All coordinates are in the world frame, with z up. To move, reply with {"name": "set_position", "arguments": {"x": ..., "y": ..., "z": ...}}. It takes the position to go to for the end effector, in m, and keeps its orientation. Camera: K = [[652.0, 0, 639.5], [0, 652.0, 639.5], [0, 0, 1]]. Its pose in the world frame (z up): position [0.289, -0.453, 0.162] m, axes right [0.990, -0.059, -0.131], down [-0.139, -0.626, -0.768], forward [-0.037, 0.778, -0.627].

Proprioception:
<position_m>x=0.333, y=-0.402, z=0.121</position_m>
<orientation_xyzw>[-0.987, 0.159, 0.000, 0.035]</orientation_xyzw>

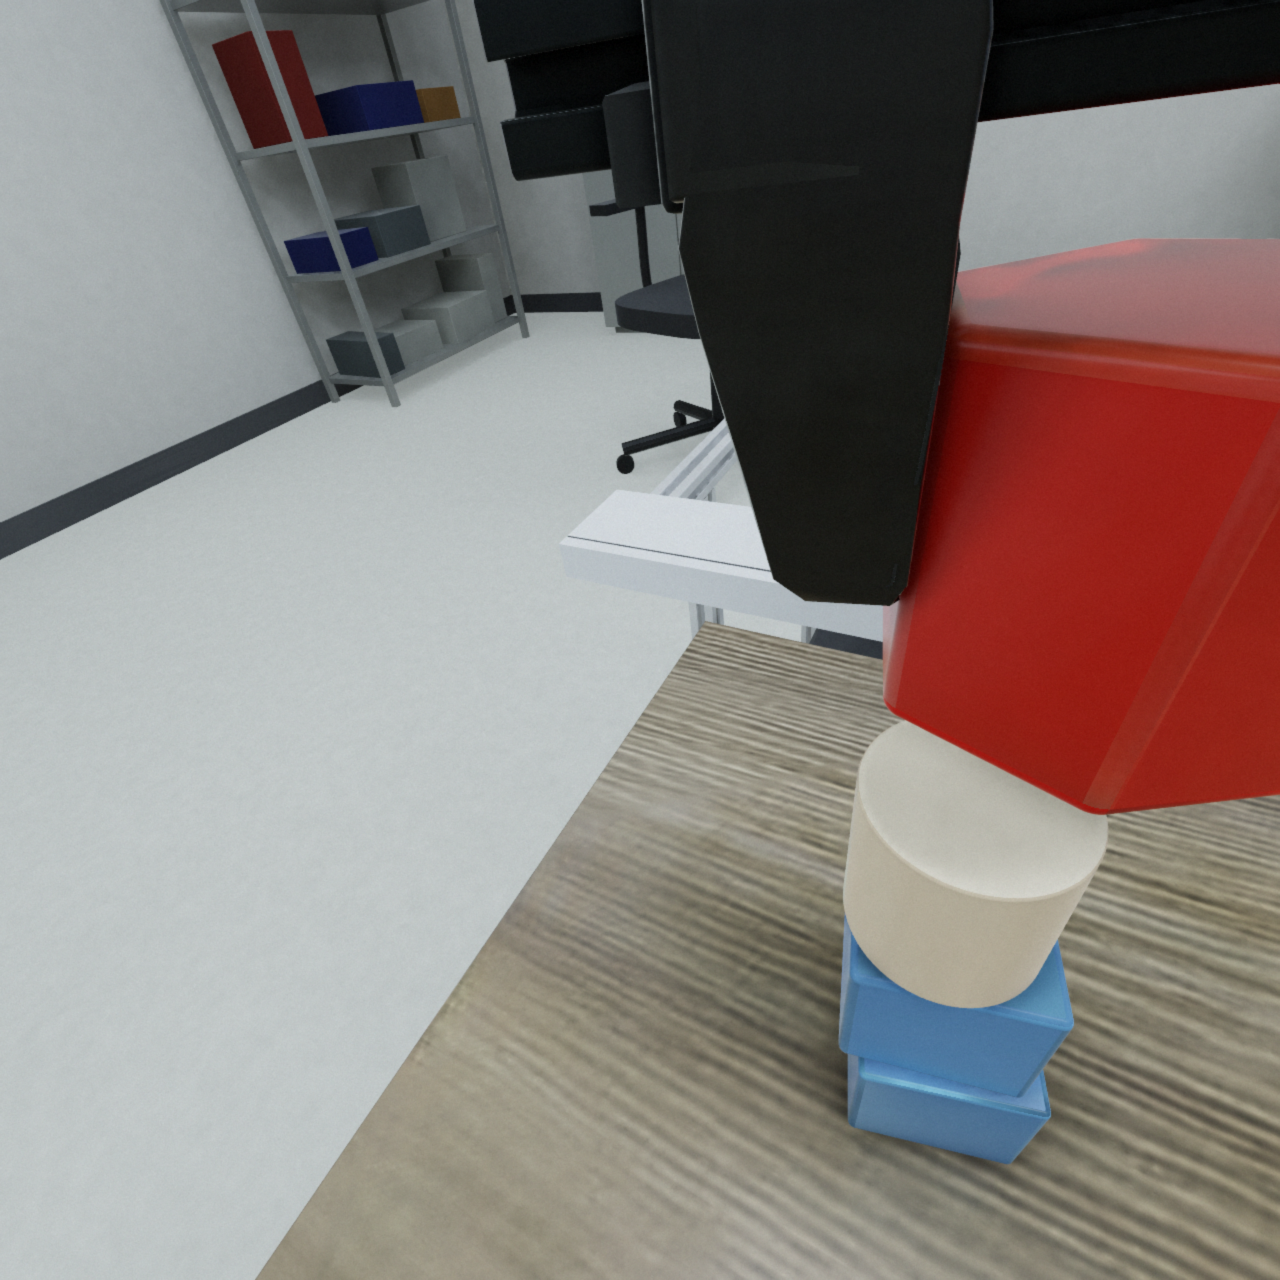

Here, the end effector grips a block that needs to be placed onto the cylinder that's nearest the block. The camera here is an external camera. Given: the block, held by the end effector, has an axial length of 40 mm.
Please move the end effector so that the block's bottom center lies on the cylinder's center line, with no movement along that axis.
{"name": "set_position", "arguments": {"x": 0.326, "y": -0.404, "z": 0.121}}
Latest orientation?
[-0.987, 0.159, 0.000, 0.035]
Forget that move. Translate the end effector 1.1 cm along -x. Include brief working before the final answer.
Now at x=0.333, y=-0.402, z=0.121
Move by x=-0.011, y=0.000, z=0.000
x: 0.333 - 0.011 = 0.322
y: -0.402 + 0.000 = -0.402
z: 0.121 + 0.000 = 0.121
So: {"name": "set_position", "arguments": {"x": 0.322, "y": -0.402, "z": 0.121}}
